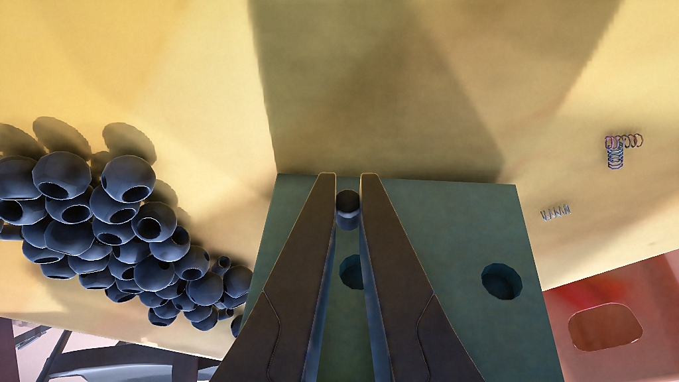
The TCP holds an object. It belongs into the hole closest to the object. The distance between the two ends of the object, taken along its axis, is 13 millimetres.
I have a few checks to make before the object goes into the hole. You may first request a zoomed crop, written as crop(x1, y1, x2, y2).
crop(280, 160, 430, 310)
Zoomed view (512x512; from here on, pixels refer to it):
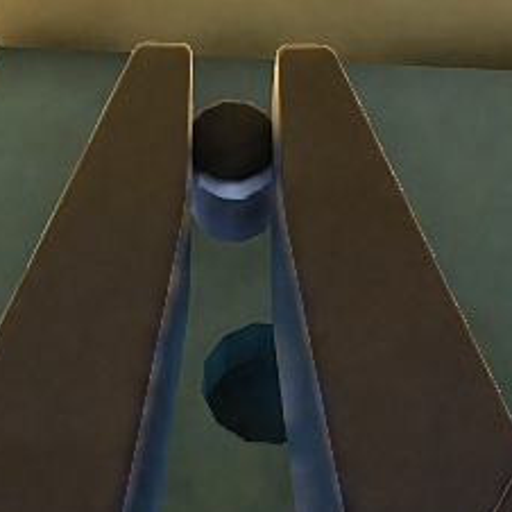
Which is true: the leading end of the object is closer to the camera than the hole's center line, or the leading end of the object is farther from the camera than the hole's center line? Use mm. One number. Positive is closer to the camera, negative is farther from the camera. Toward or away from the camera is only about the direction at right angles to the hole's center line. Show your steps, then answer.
Leading end at (234, 202), hole at (267, 381)
Gap along the axis ≈ 23.3 mm
Pushed straight in, it lands at (236, 331)
Its miss has a component of 49.5 px farther from the camera
Scale that way ≈ 9.19 px/mm
Offset = 49.5 / 9.19 = 5.4 mm
=> -5.4
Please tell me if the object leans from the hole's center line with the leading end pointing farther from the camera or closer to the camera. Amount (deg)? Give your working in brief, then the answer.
Leading end at (234, 202)
10 mm back along its center line: (232, 155)
If it were straight, that would be at (233, 132)
The difference has a component of 21.0 px closer to the camera
At about 10.17 px/mm, that's 21.0 / 10.17 = 2.1 mm
Its tail end leans asin(2.1 / 10) = 12° that way, so its leading end points farther from the camera
=> 12° farther
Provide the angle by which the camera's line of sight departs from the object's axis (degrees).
22
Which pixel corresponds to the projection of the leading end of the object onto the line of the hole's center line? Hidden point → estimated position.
(270, 256)
